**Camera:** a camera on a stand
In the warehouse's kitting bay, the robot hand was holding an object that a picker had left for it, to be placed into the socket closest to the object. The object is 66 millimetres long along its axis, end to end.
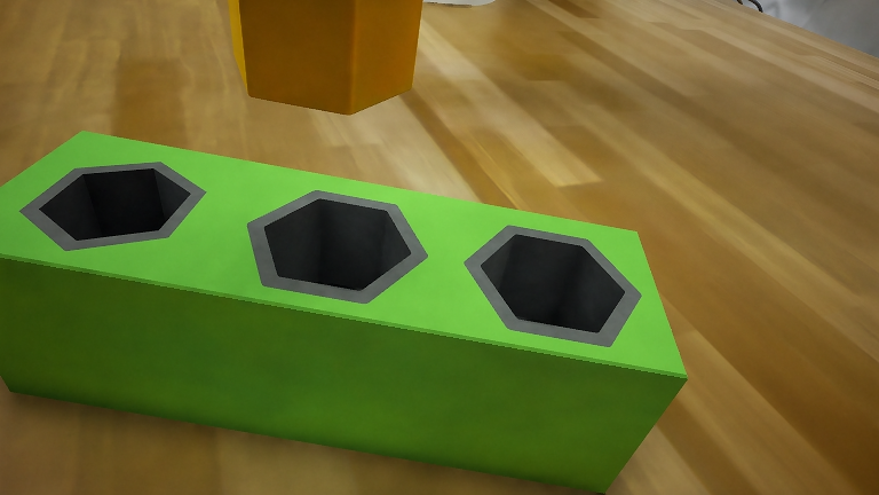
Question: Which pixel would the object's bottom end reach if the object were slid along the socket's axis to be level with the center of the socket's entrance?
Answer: (321, 244)

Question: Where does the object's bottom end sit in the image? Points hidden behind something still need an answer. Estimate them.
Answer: (323, 73)

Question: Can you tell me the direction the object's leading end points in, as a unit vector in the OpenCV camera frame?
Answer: [-0.15, 0.74, 0.65]

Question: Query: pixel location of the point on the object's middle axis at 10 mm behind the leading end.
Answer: (323, 8)

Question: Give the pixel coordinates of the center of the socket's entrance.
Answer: (337, 240)

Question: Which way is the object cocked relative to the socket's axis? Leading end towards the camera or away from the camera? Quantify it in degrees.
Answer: away, 2.5 deg

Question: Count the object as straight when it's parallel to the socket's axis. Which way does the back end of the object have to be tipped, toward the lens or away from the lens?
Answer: Away from the lens

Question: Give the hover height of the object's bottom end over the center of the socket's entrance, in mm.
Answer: 36 mm

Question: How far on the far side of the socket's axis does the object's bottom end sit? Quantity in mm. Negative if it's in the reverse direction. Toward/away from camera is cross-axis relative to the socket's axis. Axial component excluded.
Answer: -2

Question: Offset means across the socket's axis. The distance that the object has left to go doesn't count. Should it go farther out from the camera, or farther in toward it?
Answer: Farther out from the camera, 2 mm.
